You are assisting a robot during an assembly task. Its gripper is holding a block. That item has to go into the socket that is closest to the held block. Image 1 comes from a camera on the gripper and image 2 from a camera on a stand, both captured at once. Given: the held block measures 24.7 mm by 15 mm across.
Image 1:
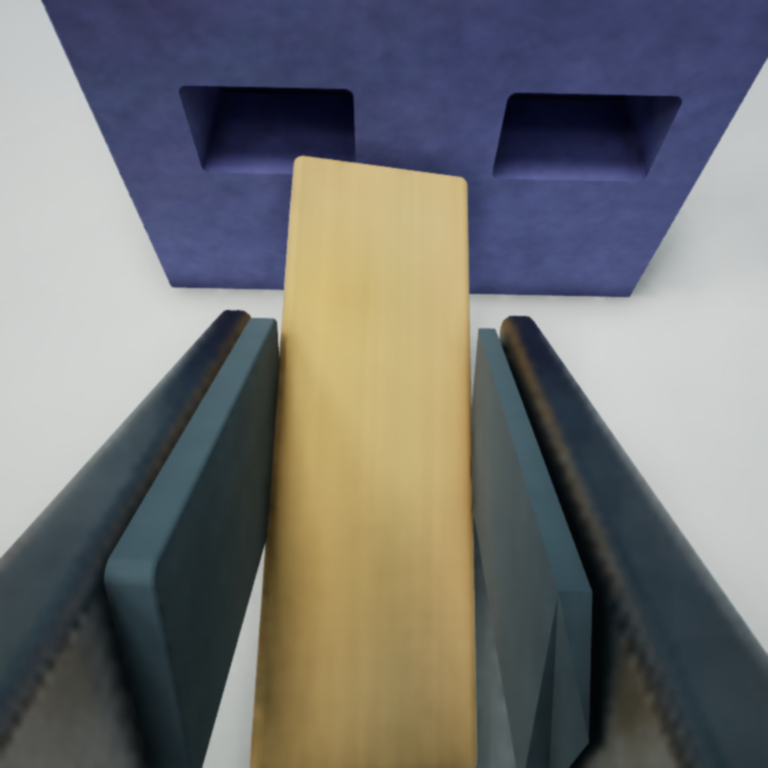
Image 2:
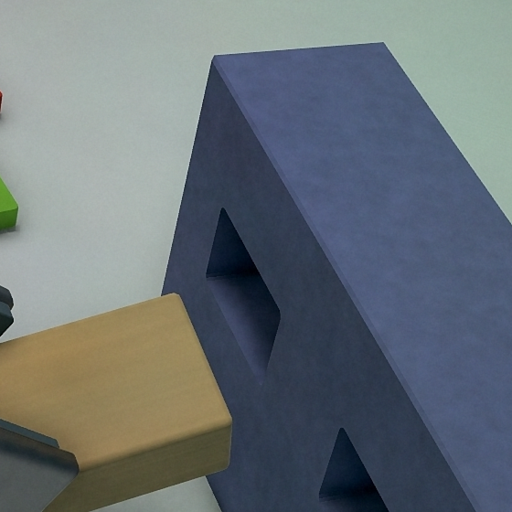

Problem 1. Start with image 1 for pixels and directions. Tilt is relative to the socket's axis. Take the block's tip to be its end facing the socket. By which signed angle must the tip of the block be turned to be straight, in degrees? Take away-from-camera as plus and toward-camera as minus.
+13°
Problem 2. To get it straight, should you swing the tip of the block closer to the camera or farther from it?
farther
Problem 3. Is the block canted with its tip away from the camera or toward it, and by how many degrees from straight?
Tip toward the camera, 13°
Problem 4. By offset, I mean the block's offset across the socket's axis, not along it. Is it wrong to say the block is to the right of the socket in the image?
No
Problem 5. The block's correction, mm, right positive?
-16.4 mm
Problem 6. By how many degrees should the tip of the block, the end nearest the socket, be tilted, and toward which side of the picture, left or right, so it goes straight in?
2° to the right
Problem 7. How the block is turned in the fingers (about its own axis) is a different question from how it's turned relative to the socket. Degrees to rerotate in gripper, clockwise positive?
-11°
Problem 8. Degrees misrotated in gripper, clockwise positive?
+11°
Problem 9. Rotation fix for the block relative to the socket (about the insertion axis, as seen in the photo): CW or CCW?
CCW
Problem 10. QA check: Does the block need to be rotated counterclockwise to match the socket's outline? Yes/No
Yes
